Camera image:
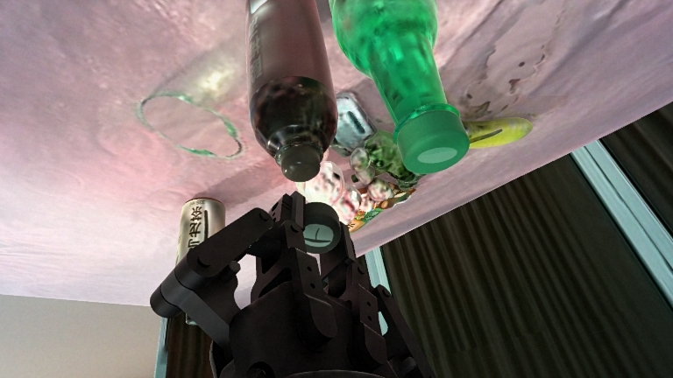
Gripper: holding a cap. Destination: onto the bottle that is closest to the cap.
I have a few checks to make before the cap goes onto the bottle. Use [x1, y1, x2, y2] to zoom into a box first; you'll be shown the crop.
[260, 150, 380, 270]
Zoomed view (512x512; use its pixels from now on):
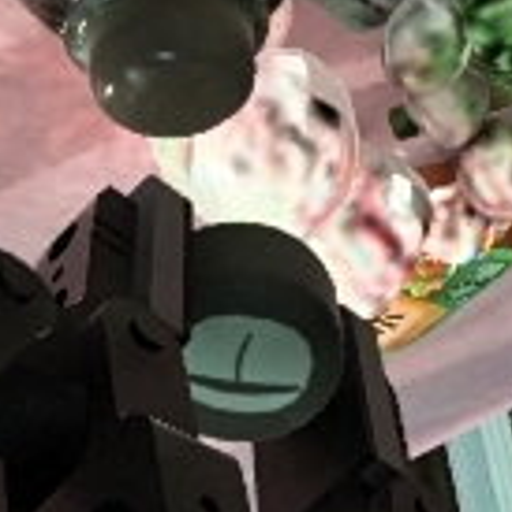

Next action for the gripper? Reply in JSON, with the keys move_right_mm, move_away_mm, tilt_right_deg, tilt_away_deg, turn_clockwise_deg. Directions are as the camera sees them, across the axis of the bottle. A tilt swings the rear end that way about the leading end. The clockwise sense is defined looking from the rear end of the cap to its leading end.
{"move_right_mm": -5.1, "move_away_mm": -5.1, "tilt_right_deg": 3, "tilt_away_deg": 27, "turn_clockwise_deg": 0}

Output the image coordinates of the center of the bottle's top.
(177,105)

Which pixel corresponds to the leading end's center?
(238,301)

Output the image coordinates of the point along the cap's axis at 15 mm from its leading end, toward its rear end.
(241,364)

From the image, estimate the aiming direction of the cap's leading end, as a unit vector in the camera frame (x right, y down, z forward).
[-0.08, -0.50, 0.86]

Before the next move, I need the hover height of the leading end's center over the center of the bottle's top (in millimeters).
32.8 mm

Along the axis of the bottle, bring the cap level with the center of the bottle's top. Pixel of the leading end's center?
(212,120)

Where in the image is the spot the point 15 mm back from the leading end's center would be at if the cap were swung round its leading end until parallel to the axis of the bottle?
(251,394)
